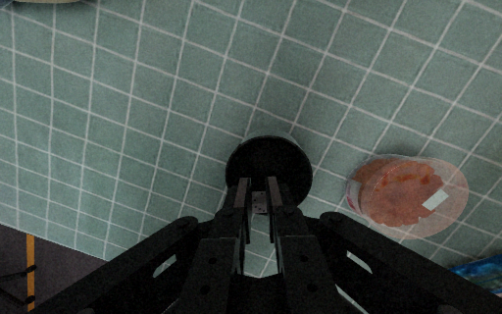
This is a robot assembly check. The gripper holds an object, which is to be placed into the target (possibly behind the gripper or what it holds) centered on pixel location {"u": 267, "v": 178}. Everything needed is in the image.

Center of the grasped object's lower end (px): (259, 195)
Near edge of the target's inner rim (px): (271, 137)
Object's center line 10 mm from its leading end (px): (259, 207)
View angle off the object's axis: 51°
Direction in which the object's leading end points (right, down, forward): [0.00, -0.64, 0.77]
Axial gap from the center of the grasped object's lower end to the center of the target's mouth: 33.7 mm
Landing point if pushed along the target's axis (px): (261, 176)
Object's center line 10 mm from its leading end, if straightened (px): (258, 203)
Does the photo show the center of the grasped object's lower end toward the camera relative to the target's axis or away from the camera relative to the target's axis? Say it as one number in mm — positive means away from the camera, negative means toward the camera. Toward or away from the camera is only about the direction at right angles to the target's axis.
-1.0
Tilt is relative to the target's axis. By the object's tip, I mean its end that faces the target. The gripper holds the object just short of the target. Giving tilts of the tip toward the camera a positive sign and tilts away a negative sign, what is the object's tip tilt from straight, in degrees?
+21°
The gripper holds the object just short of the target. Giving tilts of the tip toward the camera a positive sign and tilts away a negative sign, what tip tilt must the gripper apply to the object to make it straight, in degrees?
-21°
